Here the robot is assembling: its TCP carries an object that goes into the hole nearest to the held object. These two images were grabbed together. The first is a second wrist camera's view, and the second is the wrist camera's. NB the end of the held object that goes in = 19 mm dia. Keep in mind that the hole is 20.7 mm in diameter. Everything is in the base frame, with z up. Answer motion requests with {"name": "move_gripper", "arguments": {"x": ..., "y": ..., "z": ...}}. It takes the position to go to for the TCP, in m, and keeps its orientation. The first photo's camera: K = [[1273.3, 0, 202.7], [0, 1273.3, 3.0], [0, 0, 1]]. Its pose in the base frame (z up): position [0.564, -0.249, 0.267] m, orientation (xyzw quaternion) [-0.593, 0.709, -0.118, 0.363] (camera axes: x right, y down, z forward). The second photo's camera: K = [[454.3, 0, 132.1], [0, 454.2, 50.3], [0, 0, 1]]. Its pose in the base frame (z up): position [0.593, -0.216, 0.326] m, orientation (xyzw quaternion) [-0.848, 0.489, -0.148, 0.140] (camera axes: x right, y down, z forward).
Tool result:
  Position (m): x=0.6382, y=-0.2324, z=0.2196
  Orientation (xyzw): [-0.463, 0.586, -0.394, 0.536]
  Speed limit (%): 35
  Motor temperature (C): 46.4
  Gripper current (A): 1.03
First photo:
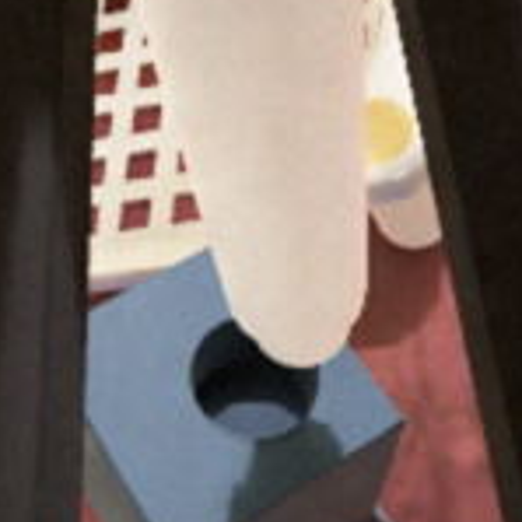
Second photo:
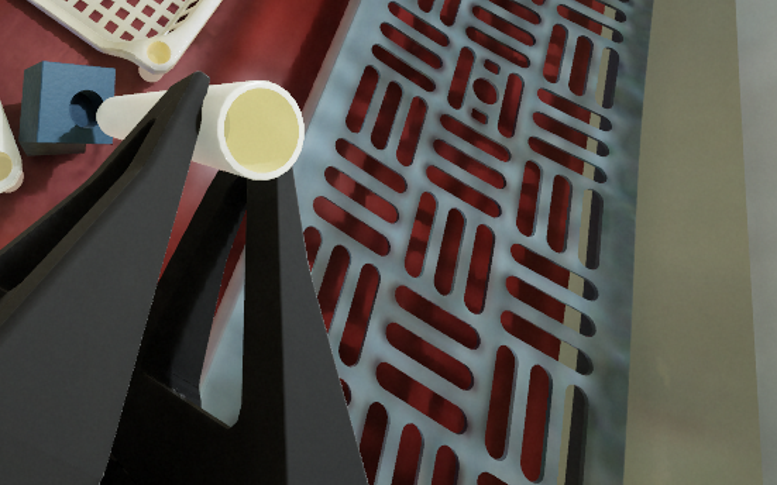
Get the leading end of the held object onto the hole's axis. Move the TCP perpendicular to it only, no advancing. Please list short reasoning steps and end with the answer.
Now at x=0.6382, y=-0.2324, z=0.2196
Move by x=0.0022, y=0.0048, z=0.0021
x: 0.6382 + 0.0022 = 0.6404
y: -0.2324 + 0.0048 = -0.2276
z: 0.2196 + 0.0021 = 0.2217
Final answer: {"name": "move_gripper", "arguments": {"x": 0.6404, "y": -0.2276, "z": 0.2217}}
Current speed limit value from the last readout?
35%
